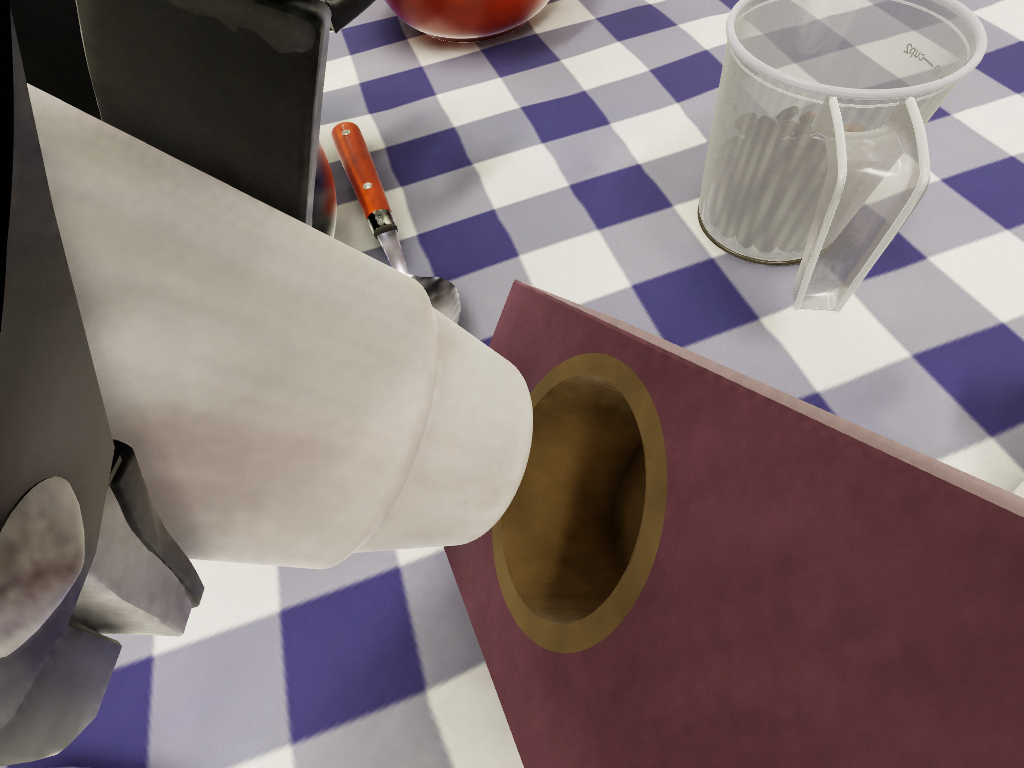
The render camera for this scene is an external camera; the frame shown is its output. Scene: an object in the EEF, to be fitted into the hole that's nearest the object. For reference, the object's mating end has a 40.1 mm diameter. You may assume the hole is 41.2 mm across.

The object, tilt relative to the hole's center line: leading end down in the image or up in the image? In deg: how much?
Down, 3°
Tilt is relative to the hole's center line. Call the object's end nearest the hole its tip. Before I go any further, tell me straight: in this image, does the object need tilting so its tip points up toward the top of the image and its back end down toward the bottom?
Yes
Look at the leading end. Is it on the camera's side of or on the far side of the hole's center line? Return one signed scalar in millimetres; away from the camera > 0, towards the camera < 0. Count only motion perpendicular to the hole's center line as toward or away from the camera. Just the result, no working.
-1.3
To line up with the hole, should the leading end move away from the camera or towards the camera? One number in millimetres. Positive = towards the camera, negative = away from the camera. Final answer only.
-1.3
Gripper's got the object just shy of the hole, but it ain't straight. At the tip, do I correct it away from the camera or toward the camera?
Toward
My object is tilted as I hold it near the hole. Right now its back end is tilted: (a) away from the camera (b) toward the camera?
b
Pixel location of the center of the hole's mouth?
(559, 491)
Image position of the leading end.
(482, 450)
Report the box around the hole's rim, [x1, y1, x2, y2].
[501, 375, 645, 624]
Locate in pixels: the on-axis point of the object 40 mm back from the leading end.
(195, 368)
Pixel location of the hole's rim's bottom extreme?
(537, 616)
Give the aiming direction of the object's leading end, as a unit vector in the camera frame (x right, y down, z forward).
[0.80, 0.31, 0.52]
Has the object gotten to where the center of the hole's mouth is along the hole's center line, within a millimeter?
No
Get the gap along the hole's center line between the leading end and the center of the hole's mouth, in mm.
16.4 mm
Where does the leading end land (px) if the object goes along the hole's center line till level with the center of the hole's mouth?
(568, 468)
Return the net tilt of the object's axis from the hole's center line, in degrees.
7°
